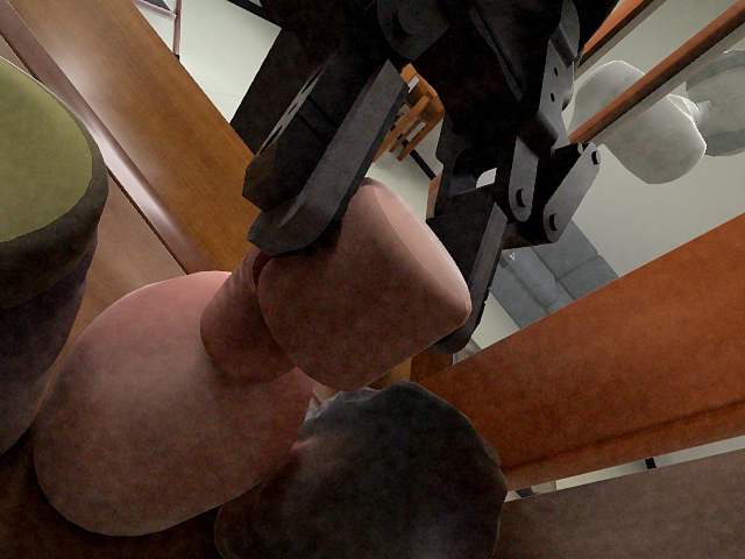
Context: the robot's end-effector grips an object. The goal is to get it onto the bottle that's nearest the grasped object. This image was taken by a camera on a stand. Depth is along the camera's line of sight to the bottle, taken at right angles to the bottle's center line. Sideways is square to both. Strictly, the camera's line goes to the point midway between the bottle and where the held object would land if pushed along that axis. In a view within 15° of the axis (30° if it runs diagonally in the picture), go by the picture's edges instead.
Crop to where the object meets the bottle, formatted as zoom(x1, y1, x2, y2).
zoom(170, 160, 540, 530)
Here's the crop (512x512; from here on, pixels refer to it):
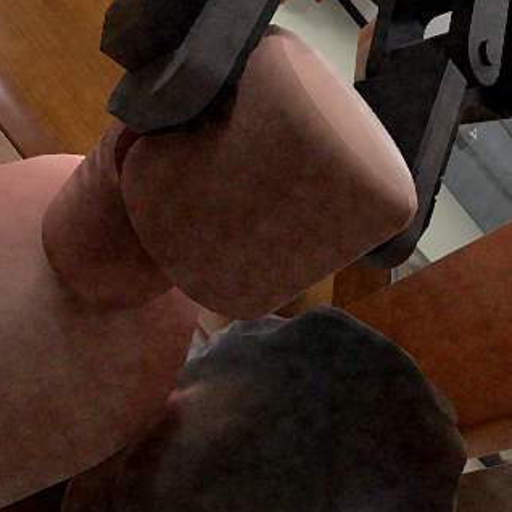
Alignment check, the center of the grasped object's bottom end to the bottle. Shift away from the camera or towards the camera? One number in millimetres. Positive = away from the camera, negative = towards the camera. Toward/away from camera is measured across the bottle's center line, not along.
8
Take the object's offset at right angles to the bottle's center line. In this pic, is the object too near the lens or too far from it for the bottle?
Too near
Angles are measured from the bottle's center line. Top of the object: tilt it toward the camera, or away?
Toward
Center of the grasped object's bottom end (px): (213, 219)
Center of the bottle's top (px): (183, 175)
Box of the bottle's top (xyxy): [102, 107, 248, 252]
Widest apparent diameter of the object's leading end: 217 px
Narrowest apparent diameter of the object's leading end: 120 px
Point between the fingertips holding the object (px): (278, 158)
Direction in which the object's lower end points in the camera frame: [-0.73, 0.57, 0.37]
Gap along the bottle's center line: 6 mm
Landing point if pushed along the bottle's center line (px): (194, 235)
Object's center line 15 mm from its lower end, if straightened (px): (275, 168)
